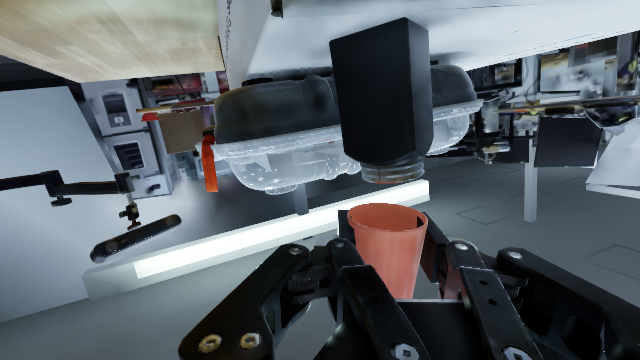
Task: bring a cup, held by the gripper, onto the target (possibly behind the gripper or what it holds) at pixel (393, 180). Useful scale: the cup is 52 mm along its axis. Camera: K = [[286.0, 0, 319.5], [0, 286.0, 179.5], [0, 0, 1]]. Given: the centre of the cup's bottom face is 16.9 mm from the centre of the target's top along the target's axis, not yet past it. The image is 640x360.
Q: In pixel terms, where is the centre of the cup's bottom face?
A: (386, 214)
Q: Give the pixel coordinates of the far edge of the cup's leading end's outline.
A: (386, 202)
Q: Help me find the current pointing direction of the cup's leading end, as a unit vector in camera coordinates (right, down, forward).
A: [0.00, -0.97, -0.23]
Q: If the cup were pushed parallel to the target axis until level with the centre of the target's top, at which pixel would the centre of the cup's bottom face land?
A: (383, 182)
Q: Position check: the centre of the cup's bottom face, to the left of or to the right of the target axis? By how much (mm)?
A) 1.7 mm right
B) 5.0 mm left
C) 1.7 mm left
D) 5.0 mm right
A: B
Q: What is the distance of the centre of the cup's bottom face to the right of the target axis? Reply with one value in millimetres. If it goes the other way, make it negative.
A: -5.0
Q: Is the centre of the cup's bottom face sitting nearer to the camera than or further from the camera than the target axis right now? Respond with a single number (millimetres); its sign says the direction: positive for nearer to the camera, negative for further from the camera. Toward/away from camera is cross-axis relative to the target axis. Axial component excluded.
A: 2.9
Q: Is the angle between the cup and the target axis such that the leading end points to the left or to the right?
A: right
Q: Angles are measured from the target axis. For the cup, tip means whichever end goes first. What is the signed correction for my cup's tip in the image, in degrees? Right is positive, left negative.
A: -8°
